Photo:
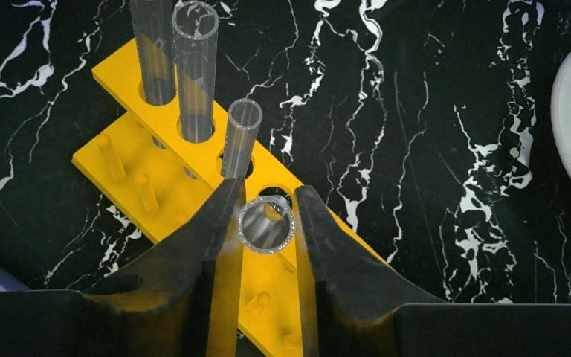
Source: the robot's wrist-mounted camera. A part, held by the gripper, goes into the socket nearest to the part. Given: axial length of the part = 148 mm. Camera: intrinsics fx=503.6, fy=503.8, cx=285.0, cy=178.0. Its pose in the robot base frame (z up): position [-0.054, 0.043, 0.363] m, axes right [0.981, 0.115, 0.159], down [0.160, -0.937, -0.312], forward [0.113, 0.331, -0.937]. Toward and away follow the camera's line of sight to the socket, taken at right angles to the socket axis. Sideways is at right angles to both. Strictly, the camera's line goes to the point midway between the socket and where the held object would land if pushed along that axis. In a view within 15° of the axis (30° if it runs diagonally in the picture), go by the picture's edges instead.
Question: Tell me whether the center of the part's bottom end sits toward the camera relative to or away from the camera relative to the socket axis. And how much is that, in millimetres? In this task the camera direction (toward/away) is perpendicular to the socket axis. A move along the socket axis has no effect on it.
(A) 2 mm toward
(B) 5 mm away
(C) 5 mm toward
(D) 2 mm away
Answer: C
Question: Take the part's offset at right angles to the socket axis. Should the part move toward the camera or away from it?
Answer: away
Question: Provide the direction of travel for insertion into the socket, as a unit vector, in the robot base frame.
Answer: [0.00, 0.00, -1.00]
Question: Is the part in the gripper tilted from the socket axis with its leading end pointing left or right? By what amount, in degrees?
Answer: 0°
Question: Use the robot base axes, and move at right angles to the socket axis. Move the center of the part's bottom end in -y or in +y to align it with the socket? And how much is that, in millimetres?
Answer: +y, 5 mm
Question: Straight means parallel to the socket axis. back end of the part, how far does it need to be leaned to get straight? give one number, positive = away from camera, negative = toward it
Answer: +19°
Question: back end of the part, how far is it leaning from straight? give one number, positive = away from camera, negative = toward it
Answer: -19°
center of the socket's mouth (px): x=275, y=201
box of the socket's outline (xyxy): [256, 182, 295, 220]
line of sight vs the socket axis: 18°
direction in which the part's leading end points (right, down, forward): [0.00, 0.03, 1.00]
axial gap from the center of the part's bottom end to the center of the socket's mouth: 3 mm
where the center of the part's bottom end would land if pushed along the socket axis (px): x=275, y=210
